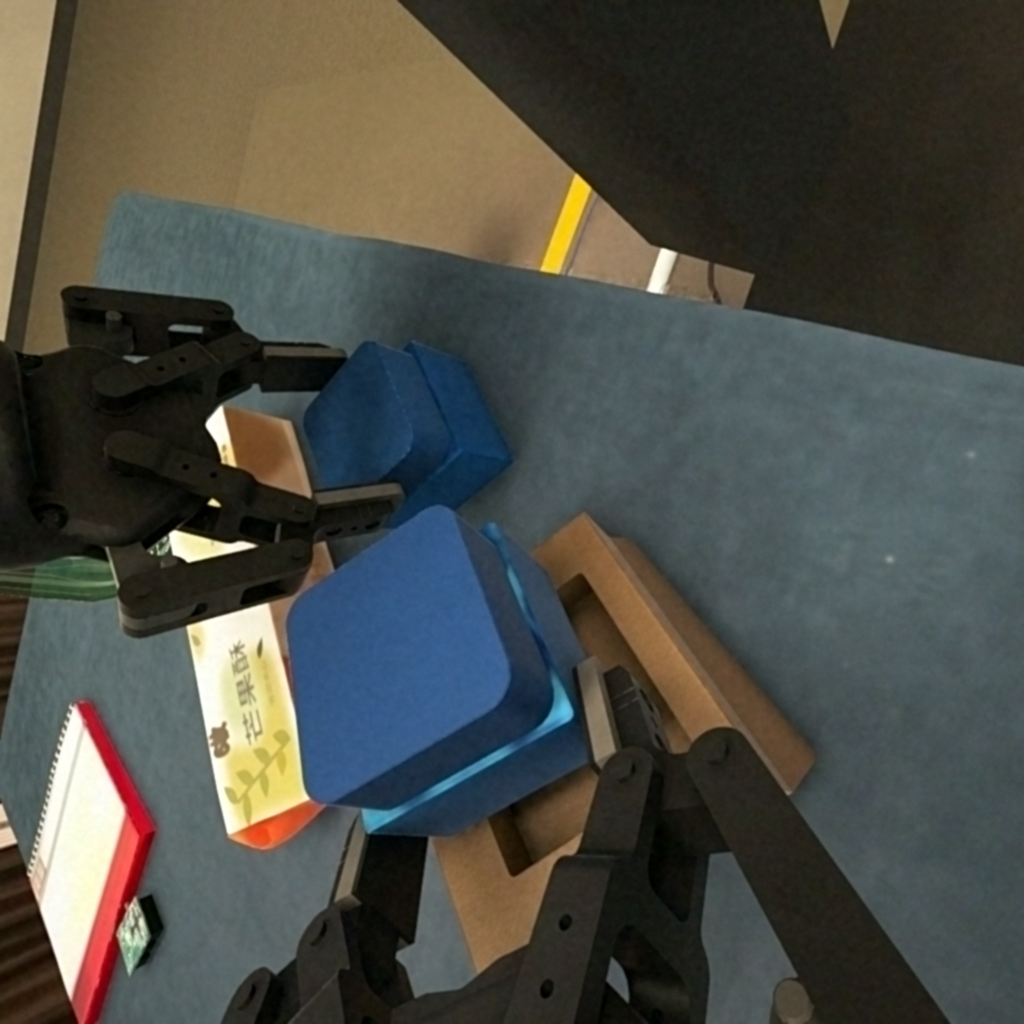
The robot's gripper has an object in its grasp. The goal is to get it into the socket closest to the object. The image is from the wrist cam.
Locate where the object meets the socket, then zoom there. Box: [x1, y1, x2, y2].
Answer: [140, 370, 750, 980]
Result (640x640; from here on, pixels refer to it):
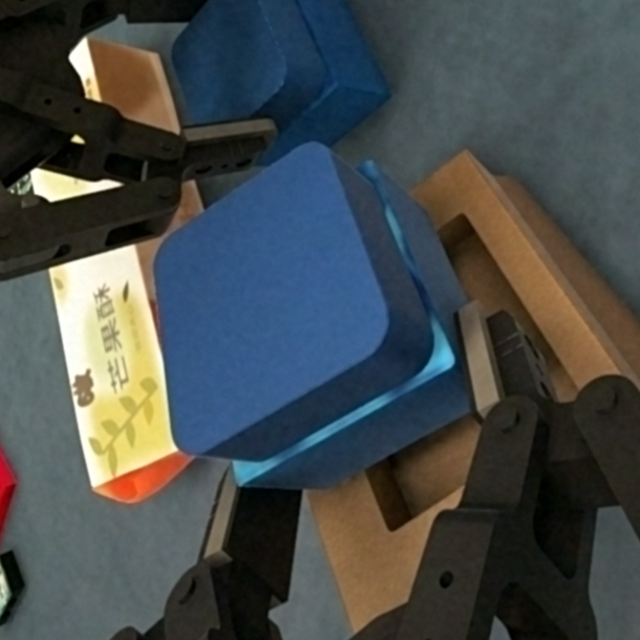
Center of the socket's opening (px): (429, 360)
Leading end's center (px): (376, 339)
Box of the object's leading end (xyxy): [273, 205, 510, 492]
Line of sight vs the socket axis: 26°
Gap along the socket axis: 4 mm
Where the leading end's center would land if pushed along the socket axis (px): (382, 340)
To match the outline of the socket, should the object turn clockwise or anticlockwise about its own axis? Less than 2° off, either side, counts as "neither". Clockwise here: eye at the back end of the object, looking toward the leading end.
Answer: Anticlockwise
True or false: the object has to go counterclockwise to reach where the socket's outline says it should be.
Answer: True.
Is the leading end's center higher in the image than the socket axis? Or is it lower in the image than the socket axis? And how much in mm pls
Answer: Higher, 2 mm
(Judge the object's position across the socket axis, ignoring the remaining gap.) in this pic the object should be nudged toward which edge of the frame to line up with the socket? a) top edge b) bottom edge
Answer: b
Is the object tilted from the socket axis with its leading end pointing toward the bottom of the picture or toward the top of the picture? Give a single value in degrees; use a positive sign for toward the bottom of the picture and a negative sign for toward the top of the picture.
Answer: 3
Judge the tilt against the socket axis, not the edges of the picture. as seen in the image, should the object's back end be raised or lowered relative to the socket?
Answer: it should be lowered.
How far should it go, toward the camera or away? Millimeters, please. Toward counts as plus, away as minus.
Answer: +17 mm
